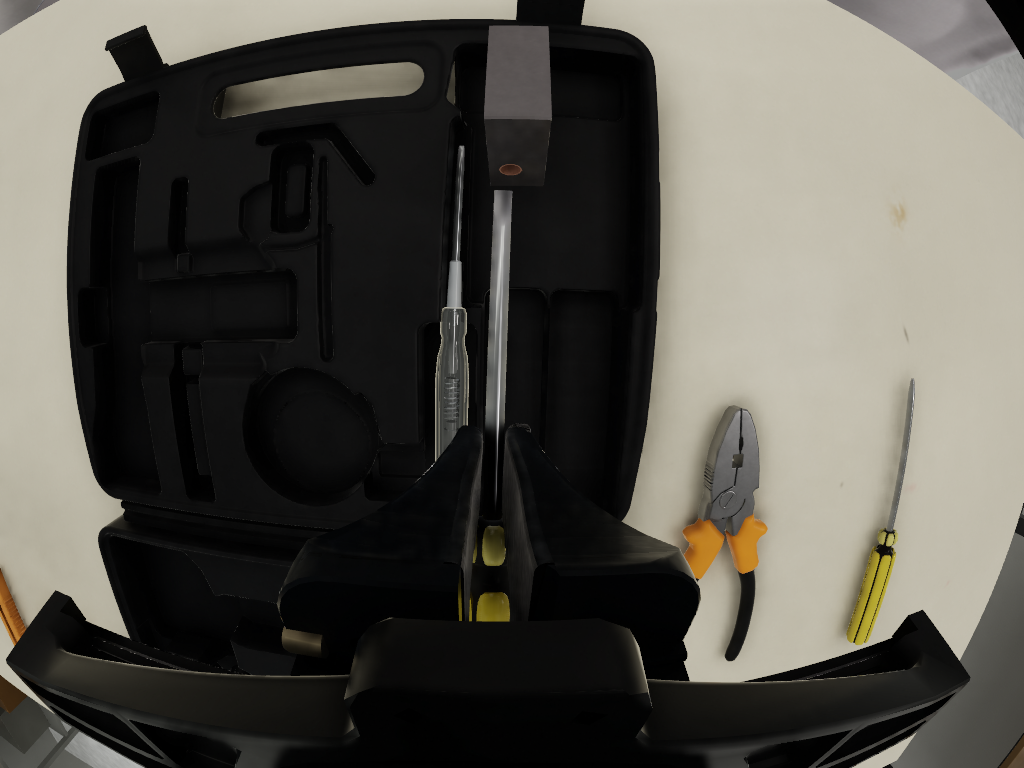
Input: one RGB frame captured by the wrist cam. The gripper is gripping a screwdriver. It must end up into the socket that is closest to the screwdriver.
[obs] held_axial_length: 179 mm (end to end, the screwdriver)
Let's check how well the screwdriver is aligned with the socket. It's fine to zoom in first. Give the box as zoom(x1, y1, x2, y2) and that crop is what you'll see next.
zoom(410, 120, 590, 300)
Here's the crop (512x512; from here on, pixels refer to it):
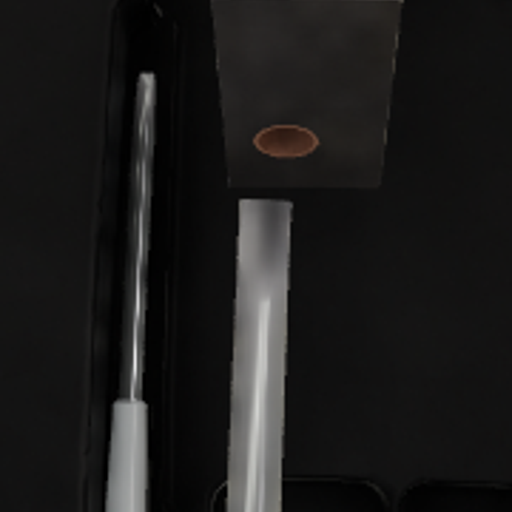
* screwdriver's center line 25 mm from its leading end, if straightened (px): x=260, y=436
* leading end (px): x=265, y=202
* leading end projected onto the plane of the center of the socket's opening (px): x=267, y=141
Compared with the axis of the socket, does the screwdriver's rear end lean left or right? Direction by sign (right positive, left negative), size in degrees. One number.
-1
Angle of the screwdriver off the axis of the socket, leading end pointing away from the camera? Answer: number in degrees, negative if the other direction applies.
-3
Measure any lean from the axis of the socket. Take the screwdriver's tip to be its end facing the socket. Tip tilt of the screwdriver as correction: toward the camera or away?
As correction, the tip should be tilted 3° away from the camera.
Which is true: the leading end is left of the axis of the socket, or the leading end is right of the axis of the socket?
left
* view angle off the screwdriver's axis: 65 degrees
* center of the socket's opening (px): x=286, y=141
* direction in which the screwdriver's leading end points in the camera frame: [0.03, -1.00, 0.04]
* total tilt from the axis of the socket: 3 degrees
